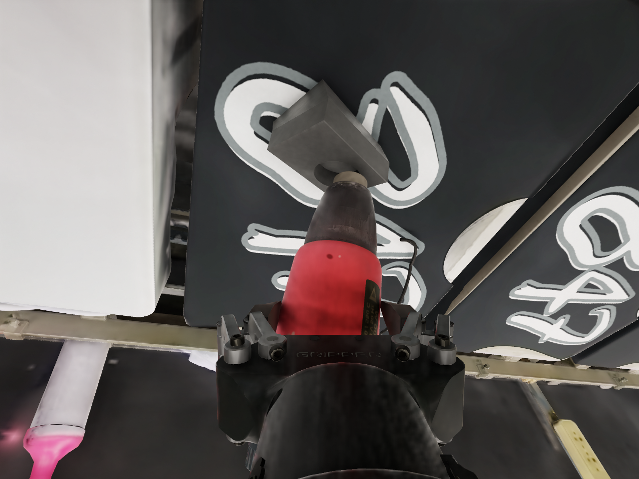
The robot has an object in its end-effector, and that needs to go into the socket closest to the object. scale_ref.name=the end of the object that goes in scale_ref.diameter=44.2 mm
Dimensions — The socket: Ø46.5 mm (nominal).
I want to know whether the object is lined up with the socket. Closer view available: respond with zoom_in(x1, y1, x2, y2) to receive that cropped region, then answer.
zoom_in(200, 80, 470, 350)
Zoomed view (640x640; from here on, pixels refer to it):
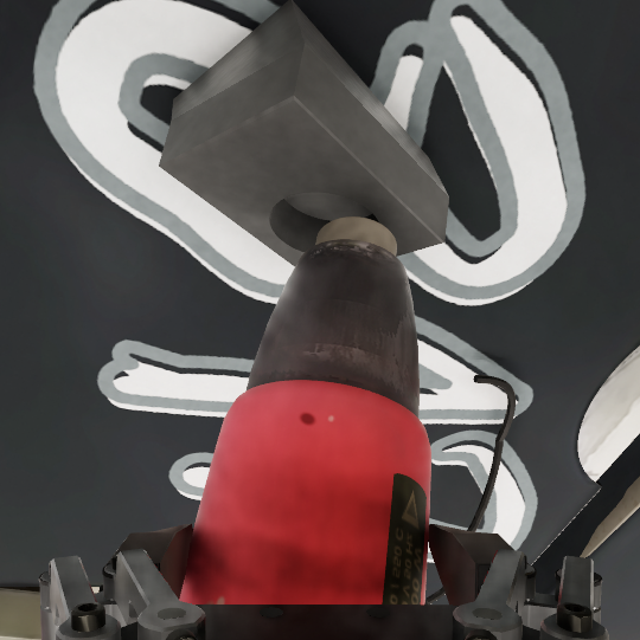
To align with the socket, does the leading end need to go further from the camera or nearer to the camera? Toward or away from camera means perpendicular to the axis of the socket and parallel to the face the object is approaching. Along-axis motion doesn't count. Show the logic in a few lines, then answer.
Leading end at (356, 242), socket at (324, 227)
Gap along the axis ≈ 10.1 mm
Pushed straight in, it lands at (360, 221)
Its miss has a component of 11.0 px nearer to the camera
Scale that way ≈ 1.4 px/mm
Offset = 11.0 / 1.4 = 7.9 mm
=> Further
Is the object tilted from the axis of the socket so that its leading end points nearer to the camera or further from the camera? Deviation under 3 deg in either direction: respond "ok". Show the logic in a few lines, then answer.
If it were straight, the object would be seen about 57° from end-on
It's seen about 51° from end-on
Its back end leans 57 - 51 = 6° nearer to the camera, so its leading end points further from the camera
=> Further
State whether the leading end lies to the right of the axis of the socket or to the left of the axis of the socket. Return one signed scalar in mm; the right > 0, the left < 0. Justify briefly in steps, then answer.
Leading end at (356, 242), socket at (324, 227)
Gap along the axis ≈ 10.1 mm
Pushed straight in, it lands at (360, 221)
Its miss has a component of 34.0 px to the right
Scale that way ≈ 2.46 px/mm
Offset = 34.0 / 2.46 = 13.8 mm
=> +13.8
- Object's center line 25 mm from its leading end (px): (348, 293)
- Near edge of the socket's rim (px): (328, 193)
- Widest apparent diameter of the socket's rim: 113 px
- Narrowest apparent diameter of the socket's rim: 64 px
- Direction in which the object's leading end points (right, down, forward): [0.17, -0.87, 0.47]
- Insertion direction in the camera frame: [0.17, -0.92, 0.37]
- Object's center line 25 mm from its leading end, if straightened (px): (348, 297)
